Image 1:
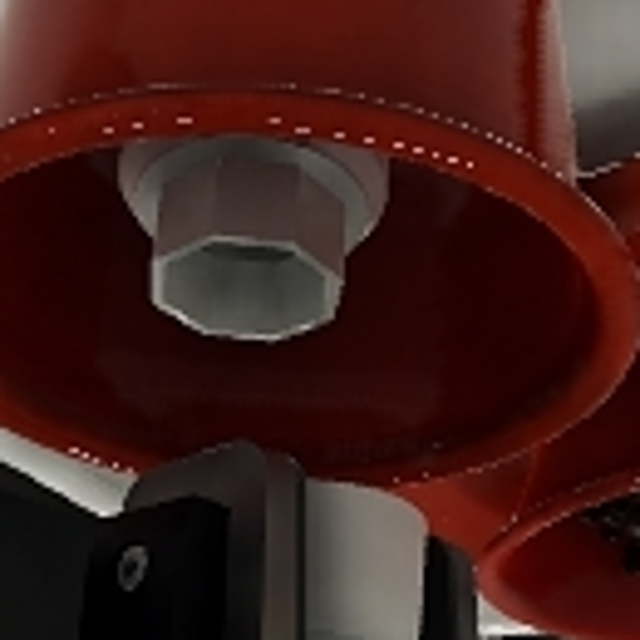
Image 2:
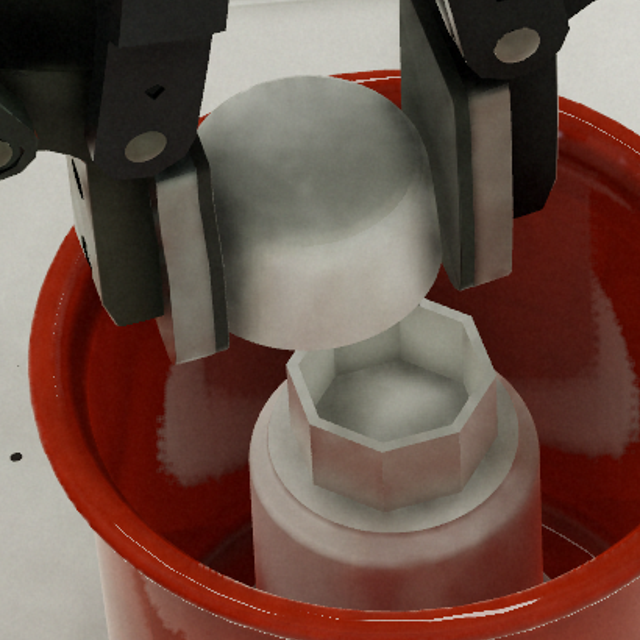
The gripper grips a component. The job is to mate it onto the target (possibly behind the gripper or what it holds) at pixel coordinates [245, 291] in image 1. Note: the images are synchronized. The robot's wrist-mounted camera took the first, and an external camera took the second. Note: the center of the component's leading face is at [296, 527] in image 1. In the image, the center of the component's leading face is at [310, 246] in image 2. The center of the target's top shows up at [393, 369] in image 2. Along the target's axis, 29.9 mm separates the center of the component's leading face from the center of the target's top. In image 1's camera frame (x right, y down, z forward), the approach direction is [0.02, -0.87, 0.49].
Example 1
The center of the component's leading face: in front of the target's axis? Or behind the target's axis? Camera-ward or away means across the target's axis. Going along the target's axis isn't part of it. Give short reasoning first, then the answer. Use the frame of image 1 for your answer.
Image 1: leading end at [296, 527], target at [245, 291]
Image 2: leading end at [310, 246], target at [393, 369]
Let g be the gap along the axis, d the offset away from image 1's camera, and s the offset to the right in image 1
s ≈ 8.4 mm
In image 1 it looks 28.6 mm out along the axis: 0.85 g + 0.53 d - 0.02 s = 28.6
In image 2 it looks -9.3 mm across the axis (right is positive): -0.9 d - 0.43 s = -9.3
Solving: g = 29.9 mm, d = 6.3 mm
Answer: behind

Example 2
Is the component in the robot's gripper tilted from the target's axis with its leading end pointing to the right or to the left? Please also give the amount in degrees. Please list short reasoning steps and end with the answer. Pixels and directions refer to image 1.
Leading end at [296, 527]
10 mm back along its center line: [294, 608]
If it were straight, that would be at [292, 608]
The difference has a component of 1.6 px to the right
At about 8.41 px/mm, that's 1.6 / 8.41 = 0.2 mm
Its back end leans asin(0.2 / 10) = 1° that way, so its leading end points to the left
Answer: 1° left

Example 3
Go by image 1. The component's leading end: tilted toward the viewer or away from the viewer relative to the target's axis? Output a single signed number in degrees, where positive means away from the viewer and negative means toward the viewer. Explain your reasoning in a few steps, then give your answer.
Leading end at [296, 527]
10 mm back along its center line: [294, 608]
If it were straight, that would be at [292, 608]
The difference has a component of 0.1 px away from the viewer
At about 2.33 px/mm, that's 0.1 / 2.33 = 0.0 mm
Its back end leans asin(0.0 / 10) = 0° that way
Answer: 0
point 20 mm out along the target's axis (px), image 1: [234, 429]
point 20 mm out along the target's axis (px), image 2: [388, 266]
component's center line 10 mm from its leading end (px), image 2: [305, 192]
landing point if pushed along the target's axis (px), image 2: [319, 402]
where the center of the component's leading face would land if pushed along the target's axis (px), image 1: [305, 319]
